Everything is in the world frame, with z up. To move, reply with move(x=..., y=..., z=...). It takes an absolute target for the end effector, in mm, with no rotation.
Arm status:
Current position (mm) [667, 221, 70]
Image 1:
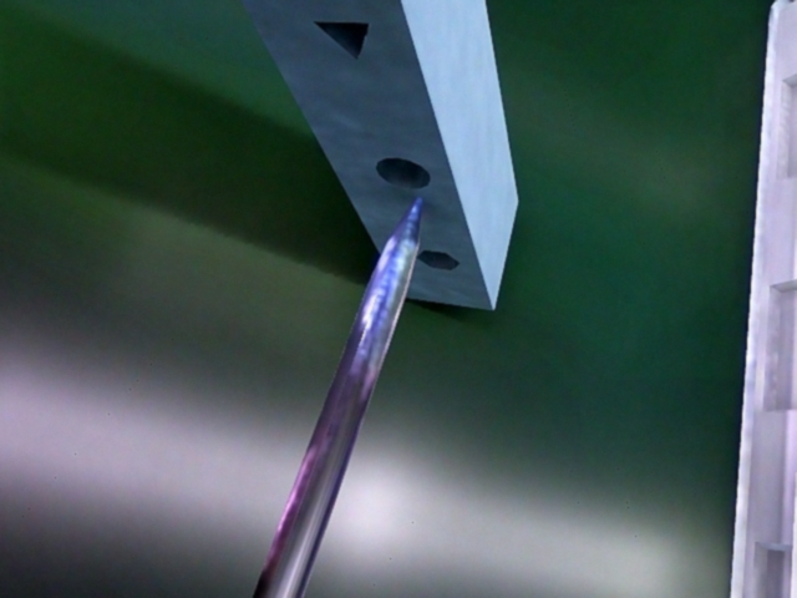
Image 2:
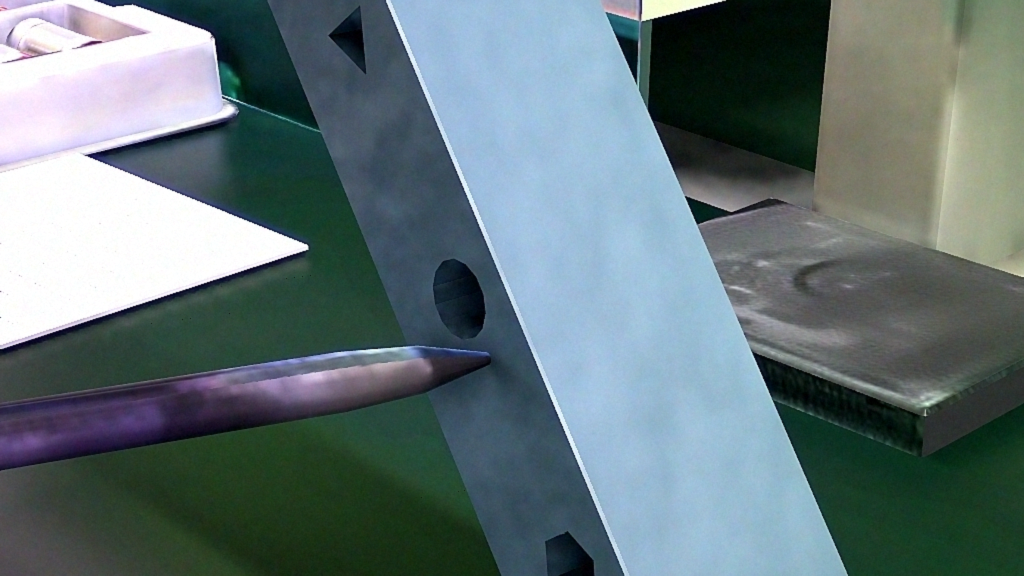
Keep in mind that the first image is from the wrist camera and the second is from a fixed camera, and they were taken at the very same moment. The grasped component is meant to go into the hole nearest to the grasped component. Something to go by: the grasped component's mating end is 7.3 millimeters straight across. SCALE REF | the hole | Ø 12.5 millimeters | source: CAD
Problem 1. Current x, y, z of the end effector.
[667, 221, 70]
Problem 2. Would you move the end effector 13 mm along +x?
move(x=680, y=221, z=70)
